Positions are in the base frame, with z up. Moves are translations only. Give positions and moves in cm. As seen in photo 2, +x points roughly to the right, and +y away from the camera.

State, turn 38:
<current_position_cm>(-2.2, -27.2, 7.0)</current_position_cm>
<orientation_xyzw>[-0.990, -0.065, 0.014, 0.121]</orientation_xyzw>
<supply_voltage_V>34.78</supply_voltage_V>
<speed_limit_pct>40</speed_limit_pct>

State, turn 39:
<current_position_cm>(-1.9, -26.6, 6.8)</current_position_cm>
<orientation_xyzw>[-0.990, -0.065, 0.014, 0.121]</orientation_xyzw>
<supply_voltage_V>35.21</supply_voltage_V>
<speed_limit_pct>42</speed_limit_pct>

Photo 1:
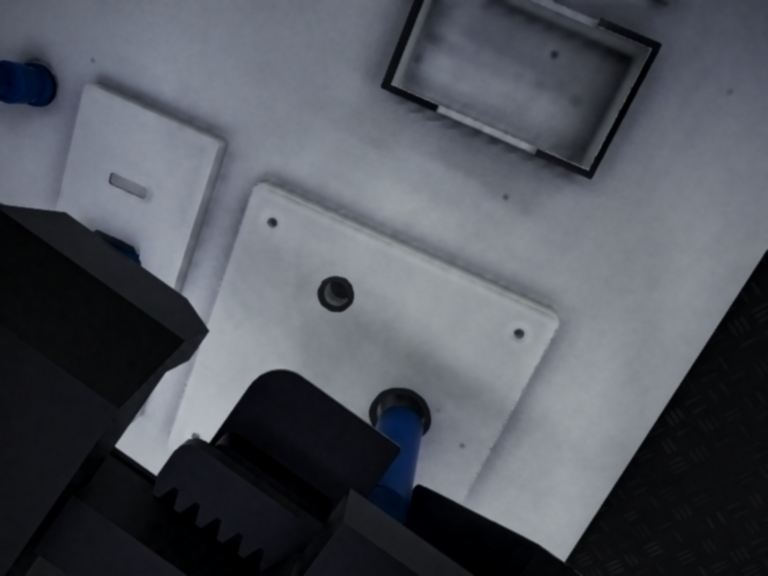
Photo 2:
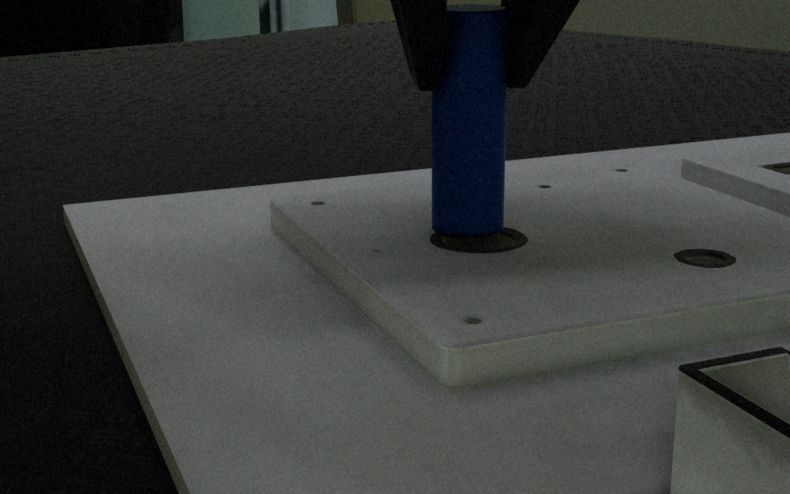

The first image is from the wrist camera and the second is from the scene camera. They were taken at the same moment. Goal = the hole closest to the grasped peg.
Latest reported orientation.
[-0.990, -0.065, 0.014, 0.121]
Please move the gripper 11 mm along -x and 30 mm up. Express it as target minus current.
(-1.1, 0.0, 3.0)
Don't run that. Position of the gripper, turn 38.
(-2.2, -27.2, 7.0)
